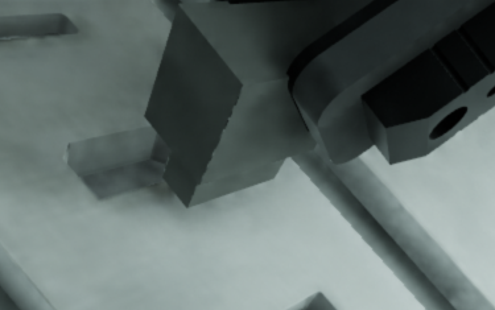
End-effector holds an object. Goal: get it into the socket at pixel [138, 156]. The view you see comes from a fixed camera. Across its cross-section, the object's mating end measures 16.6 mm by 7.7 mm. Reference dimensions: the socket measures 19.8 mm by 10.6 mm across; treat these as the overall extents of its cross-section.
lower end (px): (218, 172)
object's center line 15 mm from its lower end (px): (250, 103)
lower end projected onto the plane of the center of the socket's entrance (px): (206, 201)
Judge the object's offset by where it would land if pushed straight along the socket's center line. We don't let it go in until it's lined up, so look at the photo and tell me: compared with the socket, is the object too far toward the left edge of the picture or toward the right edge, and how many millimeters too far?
Toward the right edge, 11.1 mm
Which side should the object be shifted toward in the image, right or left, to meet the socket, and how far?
Left, 11.1 mm
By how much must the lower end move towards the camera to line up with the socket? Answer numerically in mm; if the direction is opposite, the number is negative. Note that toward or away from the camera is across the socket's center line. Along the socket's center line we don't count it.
-4.4
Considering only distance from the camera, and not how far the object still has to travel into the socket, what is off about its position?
It is too close to the camera
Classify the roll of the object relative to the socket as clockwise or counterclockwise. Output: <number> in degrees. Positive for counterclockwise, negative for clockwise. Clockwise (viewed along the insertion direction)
0
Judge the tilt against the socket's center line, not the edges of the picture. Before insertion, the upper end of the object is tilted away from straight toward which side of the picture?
Right
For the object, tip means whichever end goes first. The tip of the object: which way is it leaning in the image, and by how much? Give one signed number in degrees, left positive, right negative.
2°
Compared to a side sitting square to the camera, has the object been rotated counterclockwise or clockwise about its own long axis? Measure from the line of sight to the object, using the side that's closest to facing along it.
clockwise
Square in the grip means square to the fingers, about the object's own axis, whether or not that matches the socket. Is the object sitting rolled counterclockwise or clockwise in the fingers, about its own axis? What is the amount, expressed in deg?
0°
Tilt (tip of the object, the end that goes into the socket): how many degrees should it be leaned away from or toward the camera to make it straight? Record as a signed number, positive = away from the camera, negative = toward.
-3°
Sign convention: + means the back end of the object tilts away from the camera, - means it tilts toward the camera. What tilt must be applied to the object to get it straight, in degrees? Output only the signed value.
+3
